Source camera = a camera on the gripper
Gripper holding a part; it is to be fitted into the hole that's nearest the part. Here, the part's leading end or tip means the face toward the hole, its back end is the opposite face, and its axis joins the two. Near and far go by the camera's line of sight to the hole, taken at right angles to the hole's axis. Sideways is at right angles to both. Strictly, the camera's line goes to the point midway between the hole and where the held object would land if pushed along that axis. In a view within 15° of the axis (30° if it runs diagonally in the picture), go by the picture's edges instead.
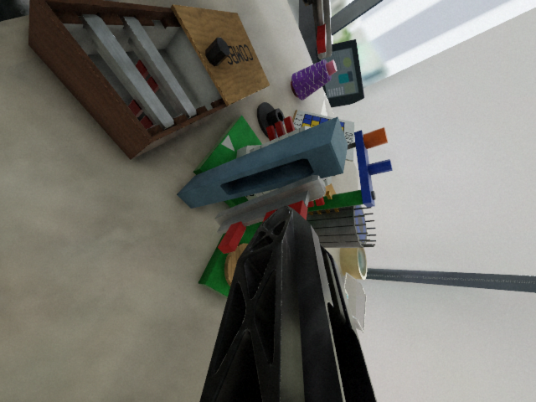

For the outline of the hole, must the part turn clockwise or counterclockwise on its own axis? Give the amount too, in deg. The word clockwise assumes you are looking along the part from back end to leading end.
clockwise, 3°
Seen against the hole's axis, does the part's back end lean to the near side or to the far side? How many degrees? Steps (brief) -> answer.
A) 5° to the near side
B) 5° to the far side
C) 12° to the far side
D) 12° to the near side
Leading end at (263, 203)
30 mm back along its center line: (249, 235)
If it were straight, that would be at (244, 240)
The difference has a component of 4.9 px to the near side
At about 0.82 px/mm, that's 4.9 / 0.82 = 6.0 mm
Its back end leans asin(6.0 / 30) = 12° that way, so its leading end points to the far side
=> D
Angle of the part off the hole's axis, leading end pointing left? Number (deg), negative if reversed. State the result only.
1
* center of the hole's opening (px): (259, 180)
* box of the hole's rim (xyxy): [219, 157, 314, 195]
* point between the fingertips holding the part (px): (284, 219)
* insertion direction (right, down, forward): [0.35, -0.69, 0.63]
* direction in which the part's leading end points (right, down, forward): [0.25, -0.59, 0.77]
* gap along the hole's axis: 19.5 mm
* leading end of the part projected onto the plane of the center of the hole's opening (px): (273, 184)
